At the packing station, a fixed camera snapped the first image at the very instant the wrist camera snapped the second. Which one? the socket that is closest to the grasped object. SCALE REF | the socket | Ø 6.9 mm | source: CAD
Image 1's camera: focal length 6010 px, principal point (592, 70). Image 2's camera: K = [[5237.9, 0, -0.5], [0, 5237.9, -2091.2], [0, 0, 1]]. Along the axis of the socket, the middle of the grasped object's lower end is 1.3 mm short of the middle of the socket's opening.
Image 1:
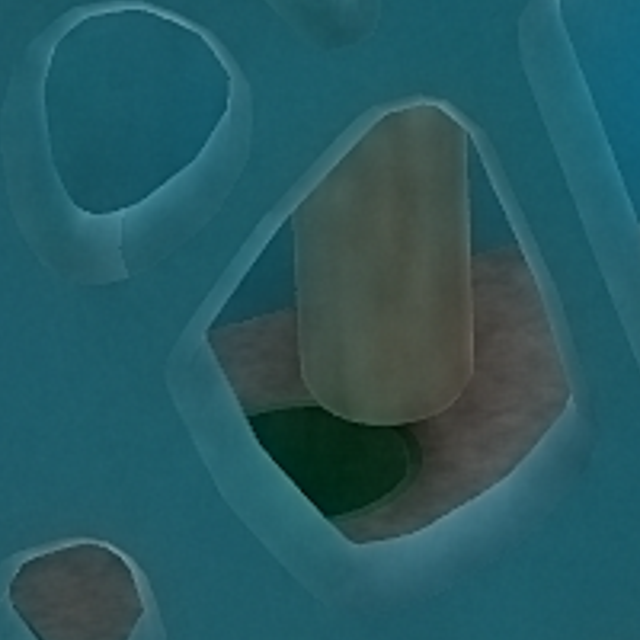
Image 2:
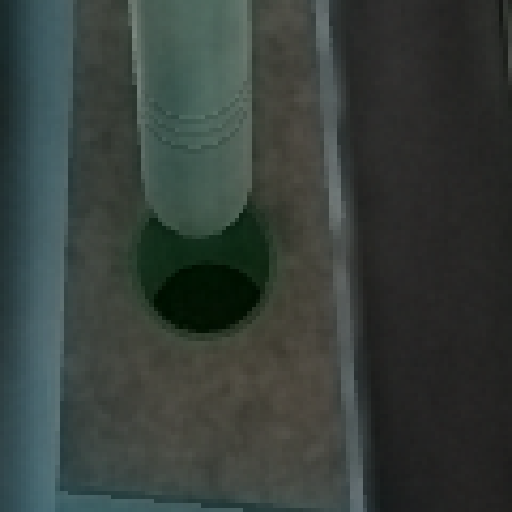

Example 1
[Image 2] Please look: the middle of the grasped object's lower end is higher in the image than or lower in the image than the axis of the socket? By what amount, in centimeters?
0.35 cm higher

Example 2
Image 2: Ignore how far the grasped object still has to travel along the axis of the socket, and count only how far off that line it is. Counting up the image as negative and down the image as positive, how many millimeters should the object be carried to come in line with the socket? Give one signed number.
+3.5 mm

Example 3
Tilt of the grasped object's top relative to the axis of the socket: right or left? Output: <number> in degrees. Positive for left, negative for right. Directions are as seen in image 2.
-1

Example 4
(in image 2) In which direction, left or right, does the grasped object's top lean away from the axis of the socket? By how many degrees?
1° right

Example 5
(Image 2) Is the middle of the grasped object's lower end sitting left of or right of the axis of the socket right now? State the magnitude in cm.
0.02 cm left
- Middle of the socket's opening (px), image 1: (302, 462)
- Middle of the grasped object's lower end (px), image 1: (388, 392)
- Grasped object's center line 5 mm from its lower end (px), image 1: (382, 260)
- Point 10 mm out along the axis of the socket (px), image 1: (285, 193)
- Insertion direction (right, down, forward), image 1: [0.03, 0.88, 0.47]
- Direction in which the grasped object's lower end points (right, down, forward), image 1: [0.02, 0.87, 0.48]
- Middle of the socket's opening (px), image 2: (203, 261)
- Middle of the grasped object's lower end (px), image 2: (197, 185)
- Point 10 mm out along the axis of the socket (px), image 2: (198, 212)
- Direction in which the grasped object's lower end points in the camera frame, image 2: [0.04, 0.60, 0.80]
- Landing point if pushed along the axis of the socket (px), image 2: (197, 191)
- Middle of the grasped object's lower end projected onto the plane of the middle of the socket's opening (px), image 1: (390, 426)
